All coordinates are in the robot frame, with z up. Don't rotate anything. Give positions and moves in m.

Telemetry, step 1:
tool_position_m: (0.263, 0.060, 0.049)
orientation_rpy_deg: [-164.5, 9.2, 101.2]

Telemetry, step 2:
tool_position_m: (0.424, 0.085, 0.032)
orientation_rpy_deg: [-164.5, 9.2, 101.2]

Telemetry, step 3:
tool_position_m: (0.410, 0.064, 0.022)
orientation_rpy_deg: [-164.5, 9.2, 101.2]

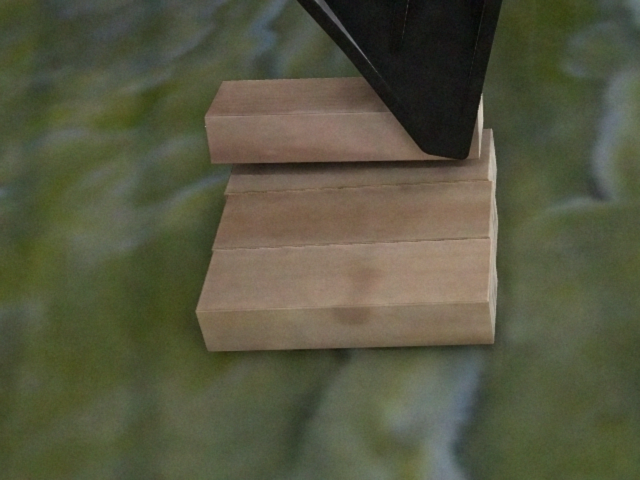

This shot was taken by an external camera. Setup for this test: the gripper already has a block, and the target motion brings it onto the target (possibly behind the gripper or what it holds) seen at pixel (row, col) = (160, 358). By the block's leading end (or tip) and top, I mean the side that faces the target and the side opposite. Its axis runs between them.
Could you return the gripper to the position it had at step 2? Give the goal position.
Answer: (0.424, 0.085, 0.032)

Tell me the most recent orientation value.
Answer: [-164.5, 9.2, 101.2]

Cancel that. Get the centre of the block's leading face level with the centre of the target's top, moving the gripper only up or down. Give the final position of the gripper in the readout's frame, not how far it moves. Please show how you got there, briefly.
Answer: Now at (0.410, 0.064, 0.022)
Move by (0.000, 0.000, -0.005)
x: 0.410 + 0.000 = 0.410
y: 0.064 + 0.000 = 0.064
z: 0.022 - 0.005 = 0.017
Final answer: (0.410, 0.064, 0.017)

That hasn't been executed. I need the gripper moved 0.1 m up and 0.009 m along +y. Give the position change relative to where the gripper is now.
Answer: (0.000, 0.009, 0.100)
